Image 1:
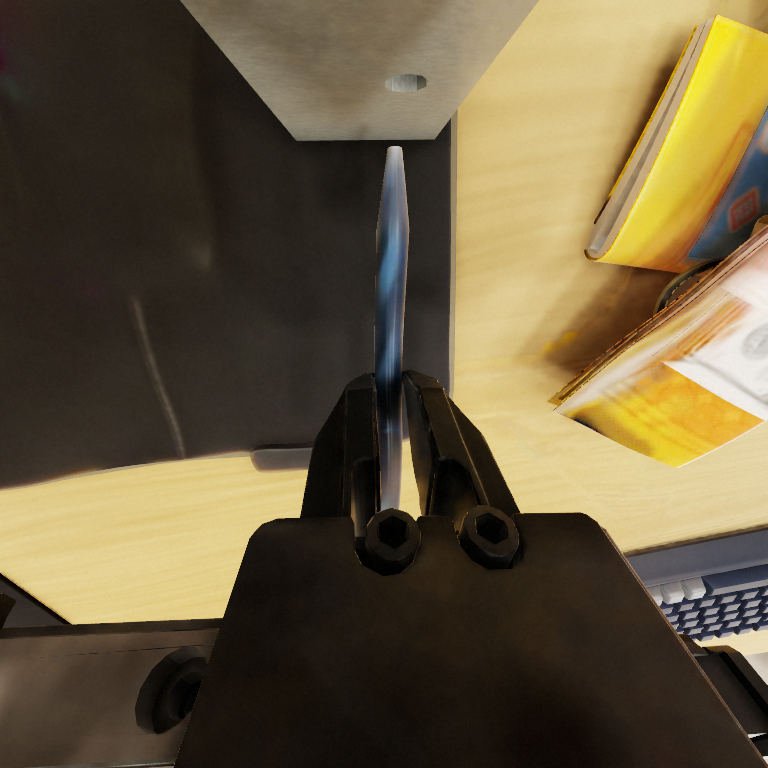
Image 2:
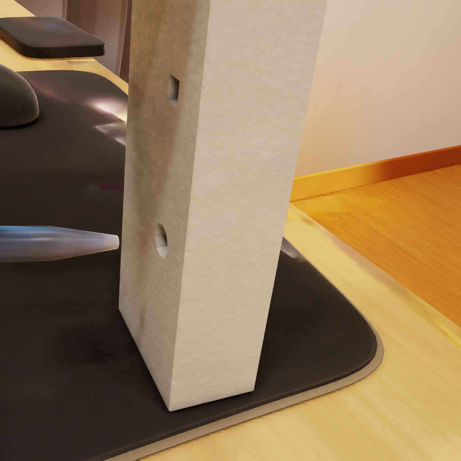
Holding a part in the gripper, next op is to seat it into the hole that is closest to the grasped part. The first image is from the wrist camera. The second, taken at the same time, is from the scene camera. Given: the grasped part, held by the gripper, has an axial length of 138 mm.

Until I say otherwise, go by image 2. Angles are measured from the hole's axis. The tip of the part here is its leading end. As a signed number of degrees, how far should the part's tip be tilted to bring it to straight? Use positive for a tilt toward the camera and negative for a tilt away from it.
+2°

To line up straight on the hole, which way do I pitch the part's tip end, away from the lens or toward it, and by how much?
Toward the lens, 2°

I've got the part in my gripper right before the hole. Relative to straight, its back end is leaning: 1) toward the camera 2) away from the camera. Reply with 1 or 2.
1

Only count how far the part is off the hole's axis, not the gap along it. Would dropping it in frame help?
Yes

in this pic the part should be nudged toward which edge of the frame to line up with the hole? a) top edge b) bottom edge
b

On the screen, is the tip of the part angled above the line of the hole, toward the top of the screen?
No

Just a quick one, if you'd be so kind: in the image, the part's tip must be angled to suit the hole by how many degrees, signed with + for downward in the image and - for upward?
-5°

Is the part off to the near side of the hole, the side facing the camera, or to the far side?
far

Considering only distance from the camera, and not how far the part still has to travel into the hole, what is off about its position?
It is too far from the camera

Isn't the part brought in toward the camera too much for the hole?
No
